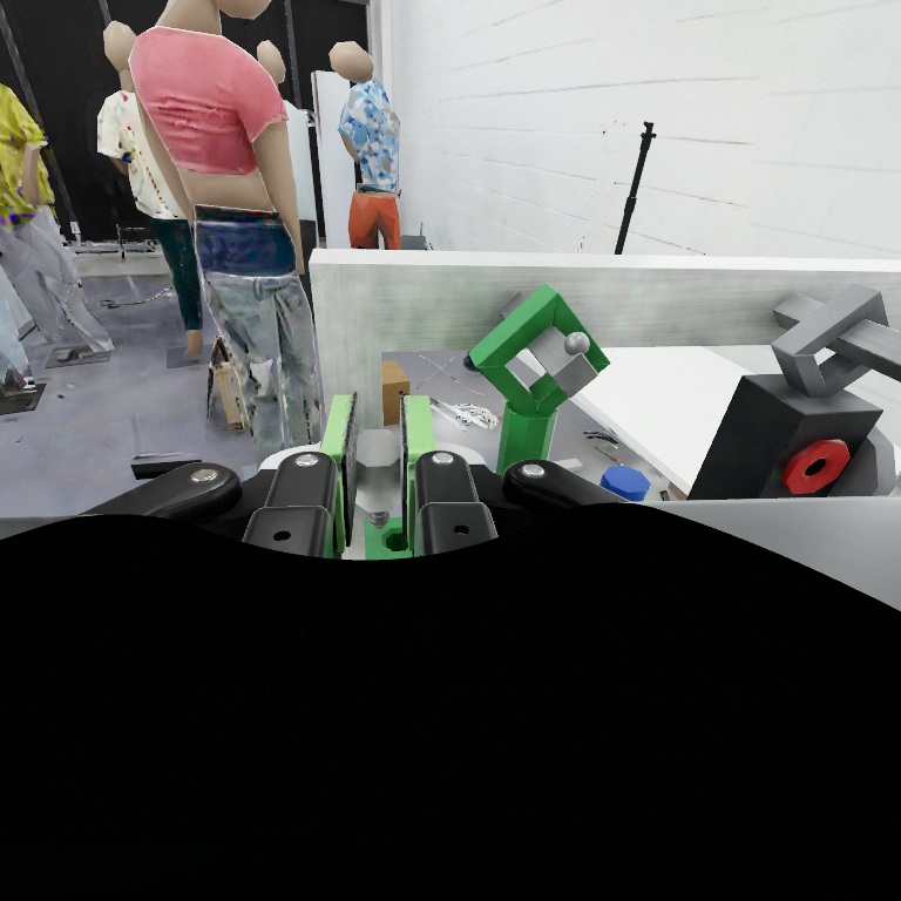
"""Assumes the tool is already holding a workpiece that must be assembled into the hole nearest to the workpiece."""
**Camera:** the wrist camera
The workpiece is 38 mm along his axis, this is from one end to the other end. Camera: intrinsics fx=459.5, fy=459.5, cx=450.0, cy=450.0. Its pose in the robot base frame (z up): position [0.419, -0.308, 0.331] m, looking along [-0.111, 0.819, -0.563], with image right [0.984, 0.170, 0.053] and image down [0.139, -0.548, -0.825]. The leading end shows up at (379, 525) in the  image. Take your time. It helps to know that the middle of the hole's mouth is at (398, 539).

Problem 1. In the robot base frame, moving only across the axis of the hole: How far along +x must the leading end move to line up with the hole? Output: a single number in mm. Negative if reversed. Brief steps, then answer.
Move right ≈ 6.6 mm, along [0.95, 0.30, 0.00]
Move farther from the camera ≈ 1.0 mm, along [-0.30, 0.95, 0.00]
x: 6.6 × 0.95 + 1.0 × -0.3 = 6.0 mm
So: 6.0

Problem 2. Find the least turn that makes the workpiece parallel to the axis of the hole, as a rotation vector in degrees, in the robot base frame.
[-9, -4, 0]

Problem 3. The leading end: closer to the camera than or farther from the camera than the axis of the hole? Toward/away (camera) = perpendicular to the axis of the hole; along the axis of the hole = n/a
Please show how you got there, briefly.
Leading end at (379, 525), hole at (398, 539)
Gap along the axis ≈ 8.4 mm
Pushed straight in, it lands at (380, 542)
Its miss has a component of 2.0 px closer to the camera
Scale that way ≈ 2.01 px/mm
Offset = 2.0 / 2.01 = 1.0 mm
So: closer

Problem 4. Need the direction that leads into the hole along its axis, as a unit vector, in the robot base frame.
[0.00, 0.00, -1.00]

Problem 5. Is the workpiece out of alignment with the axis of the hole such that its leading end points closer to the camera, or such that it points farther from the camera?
farther

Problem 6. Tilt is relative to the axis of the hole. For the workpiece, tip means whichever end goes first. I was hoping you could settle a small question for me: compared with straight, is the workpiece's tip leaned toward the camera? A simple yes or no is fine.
No

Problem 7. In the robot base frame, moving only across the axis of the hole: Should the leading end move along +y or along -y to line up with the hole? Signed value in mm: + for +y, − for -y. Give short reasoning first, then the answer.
Move right ≈ 6.6 mm, along [0.95, 0.30, 0.00]
Move farther from the camera ≈ 1.0 mm, along [-0.30, 0.95, 0.00]
y: 6.6 × 0.3 + 1.0 × 0.95 = 2.9 mm
So: 2.9

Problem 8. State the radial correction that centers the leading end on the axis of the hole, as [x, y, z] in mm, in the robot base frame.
[6.0, 2.9, 0.0]
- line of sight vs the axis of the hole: 45°
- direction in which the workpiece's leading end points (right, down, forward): [-0.09, 0.71, 0.69]
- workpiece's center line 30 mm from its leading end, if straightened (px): (376, 454)
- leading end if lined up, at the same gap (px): (398, 522)
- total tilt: 10°
